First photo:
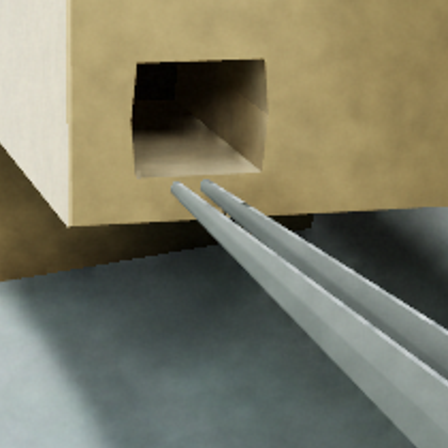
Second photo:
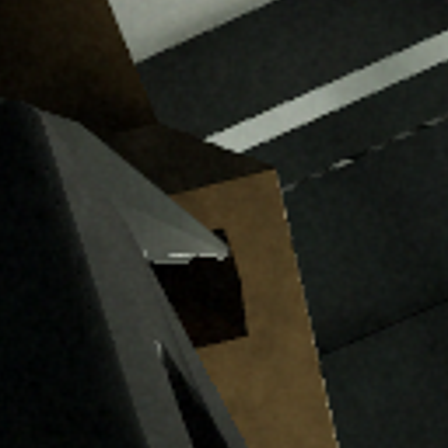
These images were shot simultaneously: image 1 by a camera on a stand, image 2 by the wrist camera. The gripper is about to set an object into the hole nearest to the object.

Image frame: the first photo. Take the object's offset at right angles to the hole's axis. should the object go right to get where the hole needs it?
yes
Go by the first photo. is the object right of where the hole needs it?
no
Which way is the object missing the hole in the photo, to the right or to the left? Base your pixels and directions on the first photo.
It's missing it to the left.
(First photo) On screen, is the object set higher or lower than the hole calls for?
lower
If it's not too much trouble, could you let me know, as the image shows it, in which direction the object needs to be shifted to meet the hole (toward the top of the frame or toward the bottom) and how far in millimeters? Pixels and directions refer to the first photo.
Toward the top of the frame, 4.1 mm
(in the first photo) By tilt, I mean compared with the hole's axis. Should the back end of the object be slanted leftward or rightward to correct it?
It should be slanted leftward.
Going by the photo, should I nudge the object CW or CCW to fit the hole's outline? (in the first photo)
Nudge it 8° CCW.
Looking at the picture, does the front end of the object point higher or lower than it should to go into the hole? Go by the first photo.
higher
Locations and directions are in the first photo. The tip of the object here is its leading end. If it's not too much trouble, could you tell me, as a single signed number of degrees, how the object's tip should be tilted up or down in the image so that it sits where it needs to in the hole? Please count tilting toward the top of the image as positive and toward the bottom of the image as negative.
-17°
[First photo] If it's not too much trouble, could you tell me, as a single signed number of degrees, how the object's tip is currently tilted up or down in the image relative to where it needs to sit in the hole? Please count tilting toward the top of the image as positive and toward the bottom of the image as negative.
+17°
